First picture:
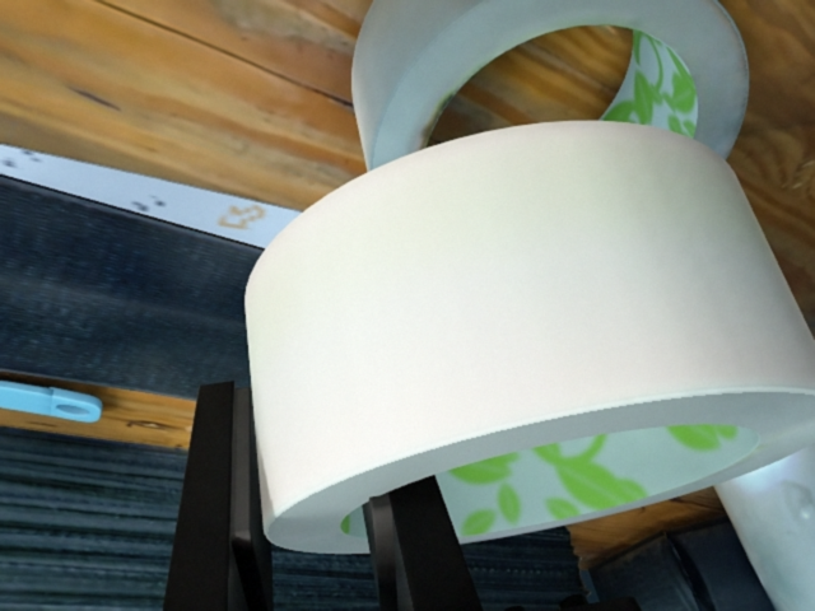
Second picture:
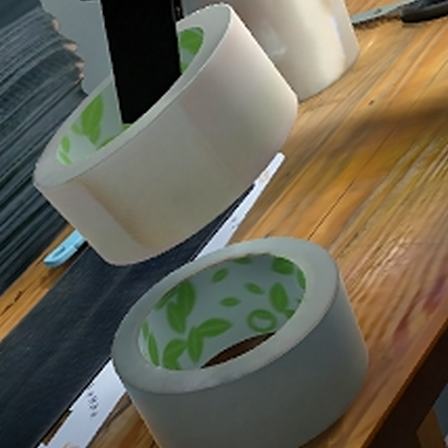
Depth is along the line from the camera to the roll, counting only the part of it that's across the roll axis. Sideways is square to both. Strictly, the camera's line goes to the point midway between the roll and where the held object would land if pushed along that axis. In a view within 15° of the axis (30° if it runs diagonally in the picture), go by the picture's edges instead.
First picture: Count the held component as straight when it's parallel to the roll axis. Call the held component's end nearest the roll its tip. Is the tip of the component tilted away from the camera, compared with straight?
No

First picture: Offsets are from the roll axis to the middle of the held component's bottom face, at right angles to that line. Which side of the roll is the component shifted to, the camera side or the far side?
The camera side, 19.1 mm.

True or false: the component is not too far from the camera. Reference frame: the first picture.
True

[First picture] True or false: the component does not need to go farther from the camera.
False

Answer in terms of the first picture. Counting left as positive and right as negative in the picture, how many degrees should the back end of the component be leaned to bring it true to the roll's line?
-6°

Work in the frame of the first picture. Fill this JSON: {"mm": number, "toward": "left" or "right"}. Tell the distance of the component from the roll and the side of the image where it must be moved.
{"mm": 27.0, "toward": "right"}
